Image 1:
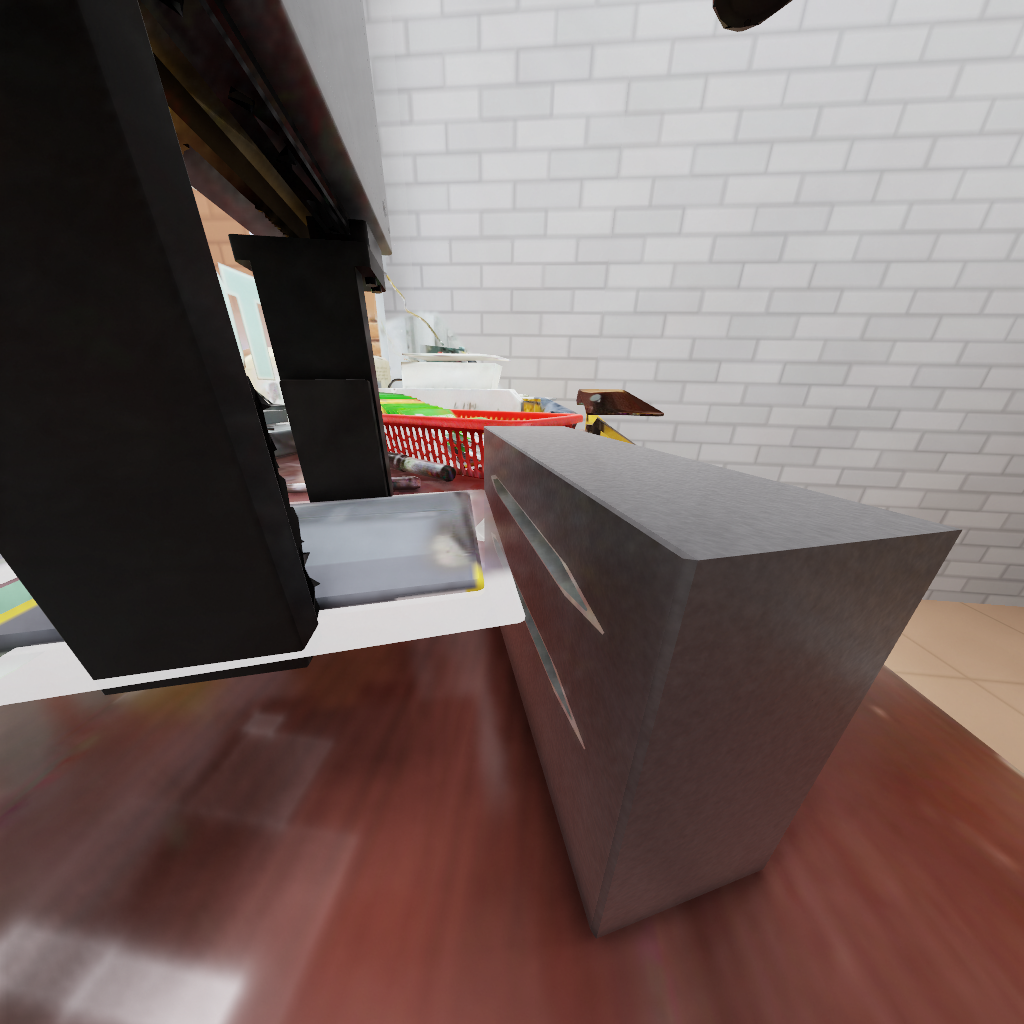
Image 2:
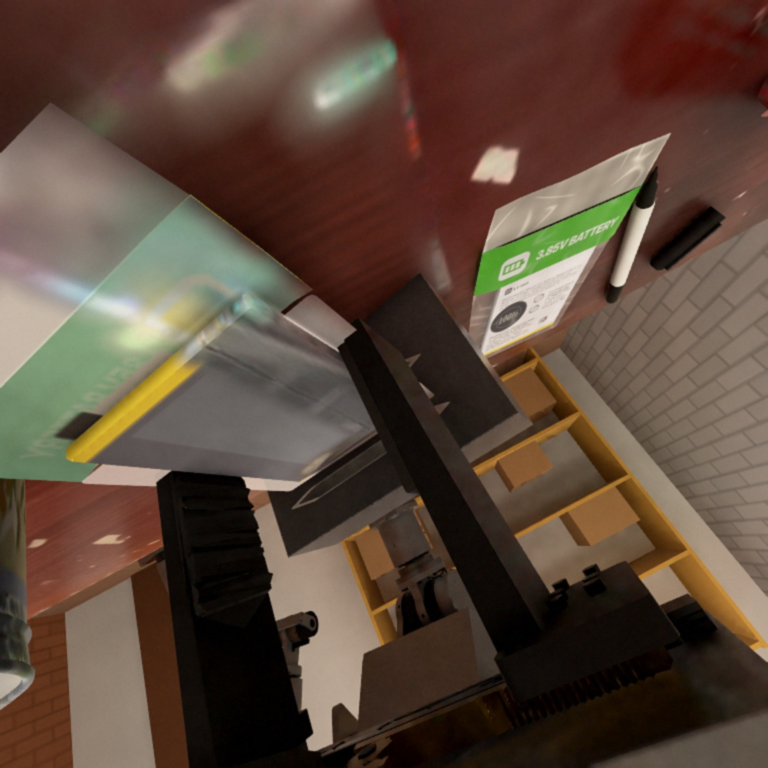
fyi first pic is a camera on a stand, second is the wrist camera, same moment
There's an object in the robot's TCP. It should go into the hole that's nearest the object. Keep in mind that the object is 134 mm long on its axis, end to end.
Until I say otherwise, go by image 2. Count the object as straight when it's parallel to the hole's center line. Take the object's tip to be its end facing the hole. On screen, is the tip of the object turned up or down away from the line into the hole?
down
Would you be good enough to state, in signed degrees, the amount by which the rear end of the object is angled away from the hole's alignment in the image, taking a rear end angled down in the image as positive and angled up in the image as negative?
-5°
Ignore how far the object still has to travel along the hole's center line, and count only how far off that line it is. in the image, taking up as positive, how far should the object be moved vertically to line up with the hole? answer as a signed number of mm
-6 mm
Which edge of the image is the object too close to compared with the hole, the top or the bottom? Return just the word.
top
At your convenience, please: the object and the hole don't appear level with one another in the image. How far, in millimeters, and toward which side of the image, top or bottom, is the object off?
Toward the top, 6 mm
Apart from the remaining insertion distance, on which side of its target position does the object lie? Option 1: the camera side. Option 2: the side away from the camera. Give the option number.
1
